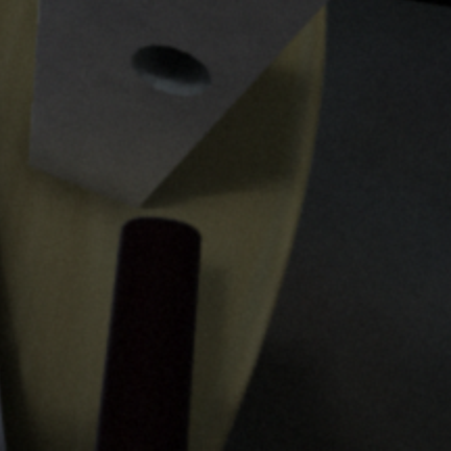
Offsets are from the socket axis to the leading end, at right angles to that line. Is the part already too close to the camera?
Yes

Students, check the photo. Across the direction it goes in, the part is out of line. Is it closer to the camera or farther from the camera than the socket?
Closer

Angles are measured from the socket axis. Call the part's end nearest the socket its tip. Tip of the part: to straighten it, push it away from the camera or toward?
Away

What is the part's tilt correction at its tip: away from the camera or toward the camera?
The tip needs 8° away from the camera.

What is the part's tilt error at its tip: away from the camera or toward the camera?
The tip is off by 8° toward the camera.

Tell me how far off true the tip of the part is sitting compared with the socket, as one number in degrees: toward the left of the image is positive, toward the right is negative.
12°

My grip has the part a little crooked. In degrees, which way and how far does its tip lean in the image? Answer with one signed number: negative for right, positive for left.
12°

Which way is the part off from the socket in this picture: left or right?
right
